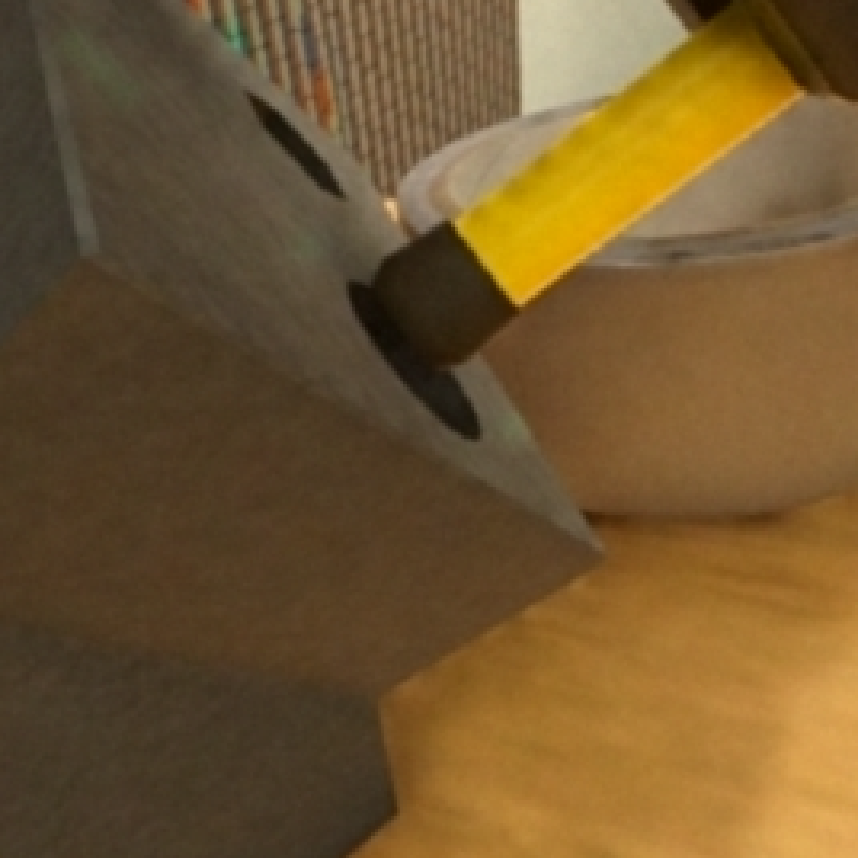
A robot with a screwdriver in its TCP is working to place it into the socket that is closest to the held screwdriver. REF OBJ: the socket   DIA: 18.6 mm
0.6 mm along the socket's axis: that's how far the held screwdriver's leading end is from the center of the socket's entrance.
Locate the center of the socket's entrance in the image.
(415, 358)
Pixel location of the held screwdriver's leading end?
(406, 325)
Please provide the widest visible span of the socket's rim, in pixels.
207 px
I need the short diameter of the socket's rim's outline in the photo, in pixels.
46 px
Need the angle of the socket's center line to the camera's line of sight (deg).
78°
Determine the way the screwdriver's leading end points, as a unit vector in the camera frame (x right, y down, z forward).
[-0.74, 0.58, 0.34]
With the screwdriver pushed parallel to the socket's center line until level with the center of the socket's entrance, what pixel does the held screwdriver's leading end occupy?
(401, 328)
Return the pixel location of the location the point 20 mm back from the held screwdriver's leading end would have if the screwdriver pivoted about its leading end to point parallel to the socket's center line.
(589, 174)
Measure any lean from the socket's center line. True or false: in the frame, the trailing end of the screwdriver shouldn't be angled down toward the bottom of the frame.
True
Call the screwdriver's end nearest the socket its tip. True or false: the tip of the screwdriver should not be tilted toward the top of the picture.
True
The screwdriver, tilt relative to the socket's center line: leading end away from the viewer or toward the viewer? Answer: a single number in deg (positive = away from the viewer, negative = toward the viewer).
-4
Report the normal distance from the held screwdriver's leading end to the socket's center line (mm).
4.6 mm
